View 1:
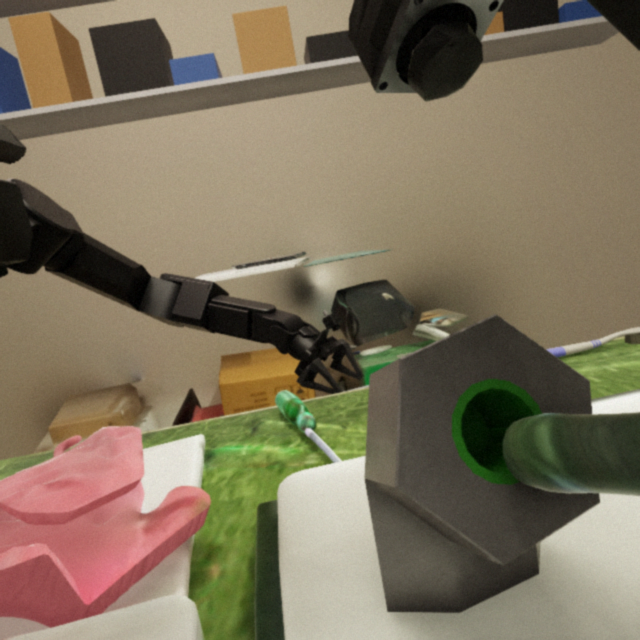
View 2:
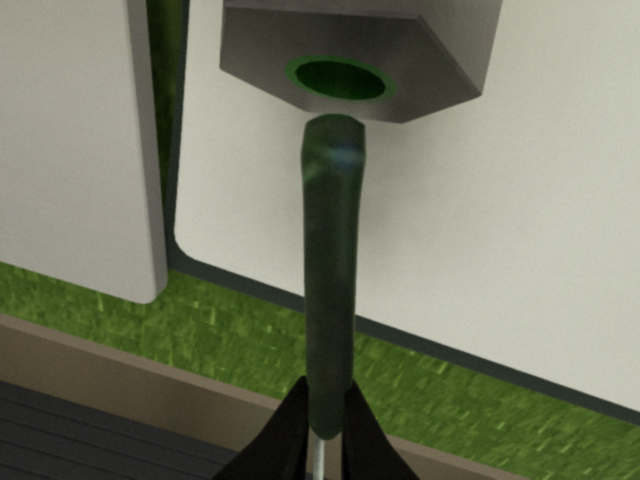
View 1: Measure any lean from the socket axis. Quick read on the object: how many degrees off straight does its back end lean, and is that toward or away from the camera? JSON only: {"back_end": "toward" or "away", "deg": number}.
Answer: {"back_end": "away", "deg": 9}
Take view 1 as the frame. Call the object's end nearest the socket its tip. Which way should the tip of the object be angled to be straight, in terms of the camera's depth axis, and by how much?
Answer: Away from the camera, 9°
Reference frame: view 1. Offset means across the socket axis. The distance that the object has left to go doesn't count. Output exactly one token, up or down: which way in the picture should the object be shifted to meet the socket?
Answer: up
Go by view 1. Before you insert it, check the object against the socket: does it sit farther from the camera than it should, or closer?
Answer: Farther
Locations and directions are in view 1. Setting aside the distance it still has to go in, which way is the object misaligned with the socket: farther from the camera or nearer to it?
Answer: Farther
